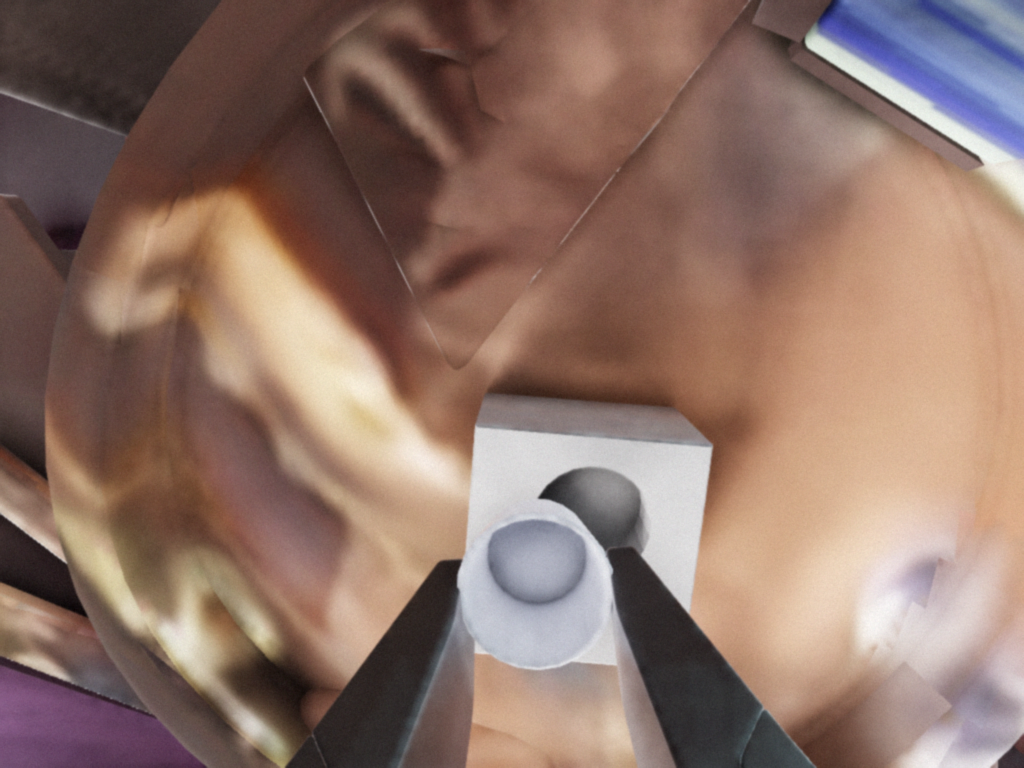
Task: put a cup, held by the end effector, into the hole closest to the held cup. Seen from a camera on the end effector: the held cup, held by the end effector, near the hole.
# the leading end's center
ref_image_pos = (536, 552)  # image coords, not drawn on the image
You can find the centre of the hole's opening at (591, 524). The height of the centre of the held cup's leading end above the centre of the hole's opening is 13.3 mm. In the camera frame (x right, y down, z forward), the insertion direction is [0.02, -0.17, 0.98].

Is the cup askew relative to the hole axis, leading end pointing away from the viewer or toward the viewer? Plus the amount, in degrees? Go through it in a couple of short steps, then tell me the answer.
Leading end at (536, 552)
10 mm back along its center line: (536, 570)
If it were straight, that would be at (537, 579)
The difference has a component of 8.6 px toward the viewer
At about 6.27 px/mm, that's 8.6 / 6.27 = 1.4 mm
Its rear end leans asin(1.4 / 10) = 8° that way, so its leading end points away from the viewer
=> Away, 8°
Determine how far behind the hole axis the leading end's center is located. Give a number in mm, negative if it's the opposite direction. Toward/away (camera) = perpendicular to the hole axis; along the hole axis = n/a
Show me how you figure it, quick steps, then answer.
Leading end at (536, 552), hole at (591, 524)
Gap along the axis ≈ 13.3 mm
Pushed straight in, it lands at (535, 522)
Its miss has a component of 8.9 px toward the viewer
Scale that way ≈ 5.21 px/mm
Offset = 8.9 / 5.21 = 1.7 mm
=> -1.7
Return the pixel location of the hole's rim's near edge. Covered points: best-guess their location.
(583, 466)
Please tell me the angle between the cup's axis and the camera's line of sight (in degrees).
16°
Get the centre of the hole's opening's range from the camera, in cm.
13.2 cm
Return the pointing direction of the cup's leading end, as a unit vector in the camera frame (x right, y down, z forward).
[0.04, -0.04, 1.00]
